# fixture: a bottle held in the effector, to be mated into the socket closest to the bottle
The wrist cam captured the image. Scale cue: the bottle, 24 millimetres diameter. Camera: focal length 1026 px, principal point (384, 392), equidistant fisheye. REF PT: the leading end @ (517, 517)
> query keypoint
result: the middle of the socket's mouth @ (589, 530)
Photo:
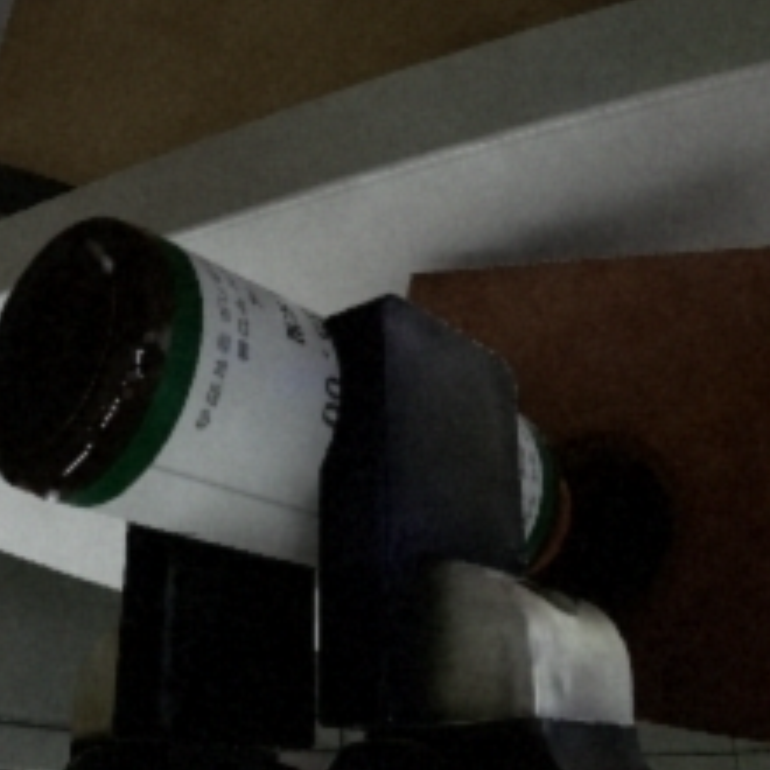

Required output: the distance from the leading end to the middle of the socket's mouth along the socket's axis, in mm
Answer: 26

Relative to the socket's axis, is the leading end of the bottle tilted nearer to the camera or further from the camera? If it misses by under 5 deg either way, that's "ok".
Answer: ok

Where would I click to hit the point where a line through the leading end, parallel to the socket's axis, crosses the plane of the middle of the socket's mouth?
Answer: (608, 554)

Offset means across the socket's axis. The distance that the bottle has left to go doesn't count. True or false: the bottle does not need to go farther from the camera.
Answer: False

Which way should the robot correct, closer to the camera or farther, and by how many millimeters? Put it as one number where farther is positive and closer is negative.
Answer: +5 mm

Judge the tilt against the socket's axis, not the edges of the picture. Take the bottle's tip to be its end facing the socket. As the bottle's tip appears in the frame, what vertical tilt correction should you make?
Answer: Tip tilted down

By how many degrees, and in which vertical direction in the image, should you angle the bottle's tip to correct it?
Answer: 2° down

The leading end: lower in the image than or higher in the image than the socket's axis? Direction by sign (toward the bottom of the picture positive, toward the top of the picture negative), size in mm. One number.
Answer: 2

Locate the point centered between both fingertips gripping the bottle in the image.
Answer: (319, 378)

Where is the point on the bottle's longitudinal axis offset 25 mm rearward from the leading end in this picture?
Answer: (397, 474)
